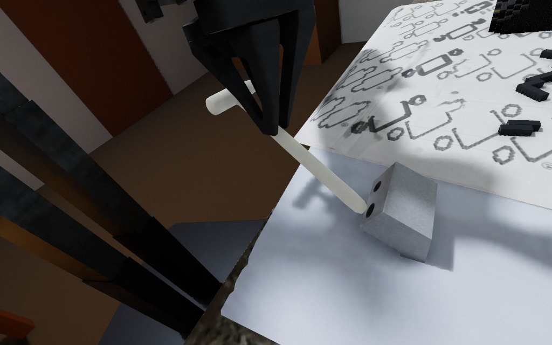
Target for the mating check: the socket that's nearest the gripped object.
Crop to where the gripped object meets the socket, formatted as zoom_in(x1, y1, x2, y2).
zoom_in(280, 150, 380, 250)
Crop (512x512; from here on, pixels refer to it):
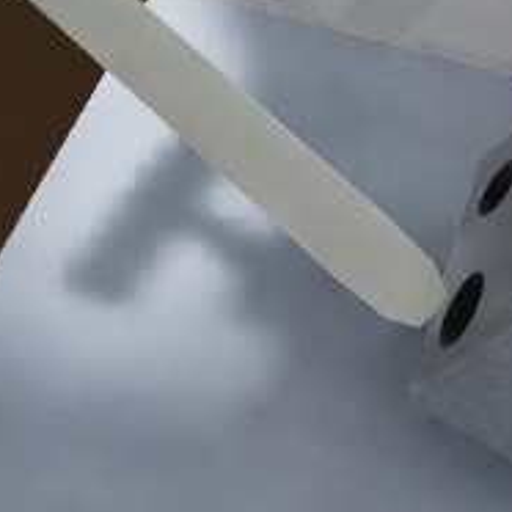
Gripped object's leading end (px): x=432, y=310
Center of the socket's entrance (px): x=461, y=309
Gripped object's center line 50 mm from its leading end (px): x=166, y=74
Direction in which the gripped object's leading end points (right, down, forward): [0.71, 0.67, -0.22]
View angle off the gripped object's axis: 82°
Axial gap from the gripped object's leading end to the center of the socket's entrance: 0.0035 m
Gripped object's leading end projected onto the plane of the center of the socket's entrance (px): x=455, y=323
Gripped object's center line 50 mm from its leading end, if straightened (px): x=120, y=132

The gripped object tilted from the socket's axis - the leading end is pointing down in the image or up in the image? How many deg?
Down, 12°

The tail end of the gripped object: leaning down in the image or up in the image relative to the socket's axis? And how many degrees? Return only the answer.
Up, 12°

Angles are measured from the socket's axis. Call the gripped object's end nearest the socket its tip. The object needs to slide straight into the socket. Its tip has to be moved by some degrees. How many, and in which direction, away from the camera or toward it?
9 degrees, away from the camera.

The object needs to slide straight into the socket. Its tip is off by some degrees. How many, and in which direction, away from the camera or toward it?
9 degrees, toward the camera.
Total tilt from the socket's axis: 15°
